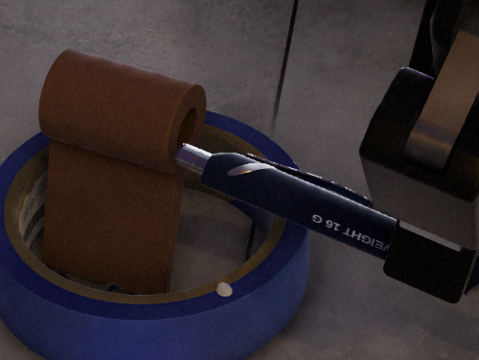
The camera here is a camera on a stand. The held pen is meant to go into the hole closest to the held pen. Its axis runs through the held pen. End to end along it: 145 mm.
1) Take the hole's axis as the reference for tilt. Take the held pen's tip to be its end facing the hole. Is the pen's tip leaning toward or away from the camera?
It's leaning toward the camera.
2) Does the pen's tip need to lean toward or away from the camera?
It needs to lean away from the camera.
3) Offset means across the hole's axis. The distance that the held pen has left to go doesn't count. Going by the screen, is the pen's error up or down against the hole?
The error is down on the screen.
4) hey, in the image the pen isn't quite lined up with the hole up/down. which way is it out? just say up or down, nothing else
down
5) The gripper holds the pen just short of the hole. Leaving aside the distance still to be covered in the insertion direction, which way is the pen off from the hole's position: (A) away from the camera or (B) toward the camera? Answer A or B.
B
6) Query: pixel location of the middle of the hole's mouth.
[187, 129]
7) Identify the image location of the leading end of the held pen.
[177, 151]
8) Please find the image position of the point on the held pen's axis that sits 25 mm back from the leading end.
[259, 186]
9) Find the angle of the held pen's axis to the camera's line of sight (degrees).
75
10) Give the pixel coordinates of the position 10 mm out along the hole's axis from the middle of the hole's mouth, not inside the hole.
[219, 138]
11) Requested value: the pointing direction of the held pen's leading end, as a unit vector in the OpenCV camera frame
[-0.89, -0.37, 0.27]
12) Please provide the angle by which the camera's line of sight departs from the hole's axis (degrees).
70
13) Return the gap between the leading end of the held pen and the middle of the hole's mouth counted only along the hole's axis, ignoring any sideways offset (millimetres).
2.0
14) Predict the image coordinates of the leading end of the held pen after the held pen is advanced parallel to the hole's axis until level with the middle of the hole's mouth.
[170, 150]
